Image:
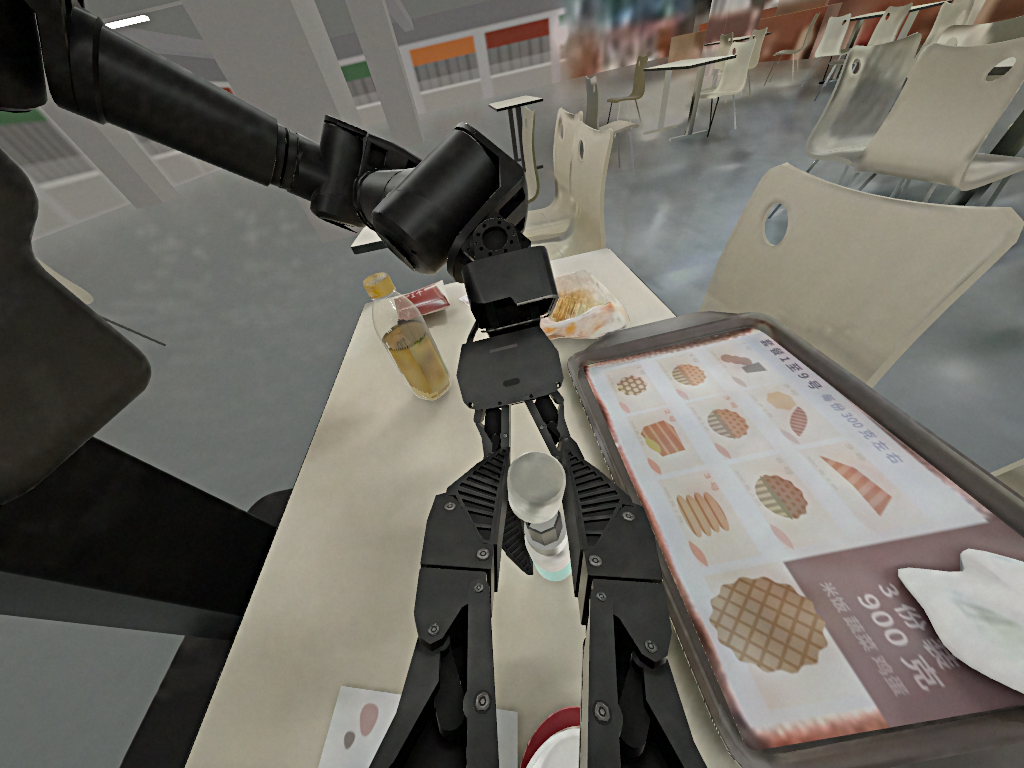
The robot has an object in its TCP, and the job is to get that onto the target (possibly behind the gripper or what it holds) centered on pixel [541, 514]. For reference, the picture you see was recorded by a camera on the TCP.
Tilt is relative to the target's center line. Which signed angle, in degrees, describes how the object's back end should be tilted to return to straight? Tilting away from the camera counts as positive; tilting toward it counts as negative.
+4°
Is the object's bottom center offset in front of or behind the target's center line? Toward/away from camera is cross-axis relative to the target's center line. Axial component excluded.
In front
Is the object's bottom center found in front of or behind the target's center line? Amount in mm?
2.5 mm in front
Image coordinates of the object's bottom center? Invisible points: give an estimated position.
(534, 495)
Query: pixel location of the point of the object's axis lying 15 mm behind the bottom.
(535, 484)
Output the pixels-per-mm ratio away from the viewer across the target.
1.5
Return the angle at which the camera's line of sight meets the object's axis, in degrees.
22
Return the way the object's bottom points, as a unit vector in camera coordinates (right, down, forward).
[0.02, 0.67, 0.74]
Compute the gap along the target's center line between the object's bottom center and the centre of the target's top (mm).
33.7
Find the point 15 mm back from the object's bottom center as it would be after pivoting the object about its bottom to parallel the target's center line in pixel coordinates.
(531, 484)
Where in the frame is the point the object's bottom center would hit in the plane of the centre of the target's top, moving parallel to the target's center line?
(541, 518)
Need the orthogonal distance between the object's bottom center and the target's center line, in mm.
2.5
